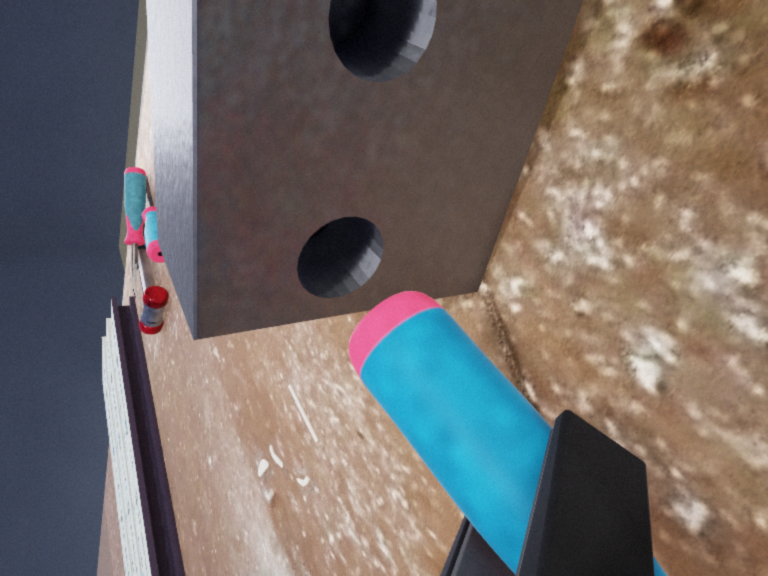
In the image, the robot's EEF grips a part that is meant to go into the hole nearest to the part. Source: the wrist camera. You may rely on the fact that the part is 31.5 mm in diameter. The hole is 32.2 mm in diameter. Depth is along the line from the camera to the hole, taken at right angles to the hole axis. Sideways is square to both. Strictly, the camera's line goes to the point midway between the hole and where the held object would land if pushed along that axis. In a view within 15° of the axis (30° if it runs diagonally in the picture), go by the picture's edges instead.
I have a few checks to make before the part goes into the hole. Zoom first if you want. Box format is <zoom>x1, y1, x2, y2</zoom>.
<zoom>200, 130, 620, 550</zoom>
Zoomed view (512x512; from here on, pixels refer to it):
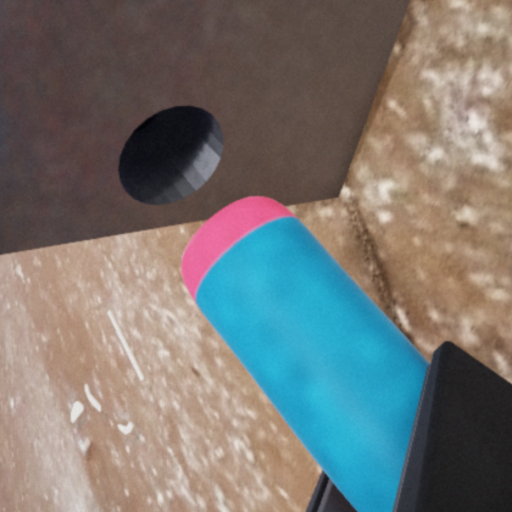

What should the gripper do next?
Swing the part's rear end 15 deg toward the viewer, pivoting on its leading end. Move the part 2.2 mm to the right and 0.8 mm toward the viewer. Then guide it straight in.
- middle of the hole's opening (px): (173, 157)
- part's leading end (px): (224, 233)
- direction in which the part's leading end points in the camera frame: [-0.58, -0.67, 0.46]
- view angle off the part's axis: 65 deg
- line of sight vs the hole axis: 42 deg
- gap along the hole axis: 32.5 mm
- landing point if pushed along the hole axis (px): (168, 163)
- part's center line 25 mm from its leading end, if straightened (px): (279, 302)
